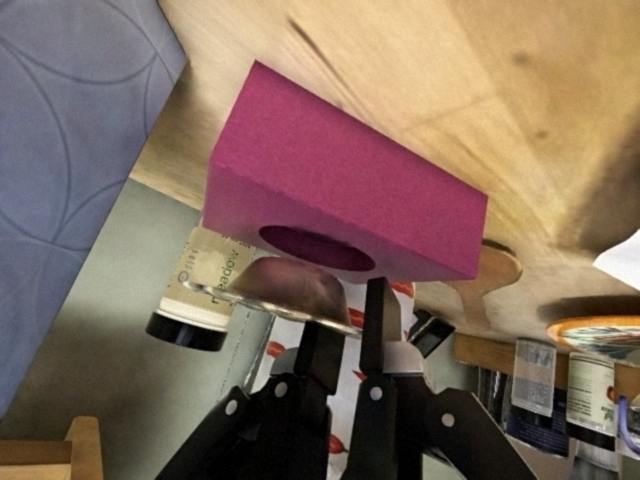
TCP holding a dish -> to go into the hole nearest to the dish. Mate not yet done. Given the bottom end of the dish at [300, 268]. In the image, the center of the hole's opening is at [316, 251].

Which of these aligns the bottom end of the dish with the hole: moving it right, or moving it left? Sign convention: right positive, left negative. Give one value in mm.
5
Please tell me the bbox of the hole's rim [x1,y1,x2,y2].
[258, 225, 375, 271]
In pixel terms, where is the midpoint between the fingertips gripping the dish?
[358, 296]
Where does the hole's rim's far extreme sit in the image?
[311, 262]
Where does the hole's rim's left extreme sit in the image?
[258, 233]
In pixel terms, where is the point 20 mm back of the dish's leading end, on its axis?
[288, 309]
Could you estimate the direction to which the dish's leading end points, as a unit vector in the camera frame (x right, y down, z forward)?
[0.27, -0.92, 0.29]
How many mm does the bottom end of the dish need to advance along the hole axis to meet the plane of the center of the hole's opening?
12 mm
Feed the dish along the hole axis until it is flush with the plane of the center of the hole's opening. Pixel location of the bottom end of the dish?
[307, 247]
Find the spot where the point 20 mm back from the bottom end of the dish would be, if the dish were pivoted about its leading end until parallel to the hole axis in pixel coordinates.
[287, 309]
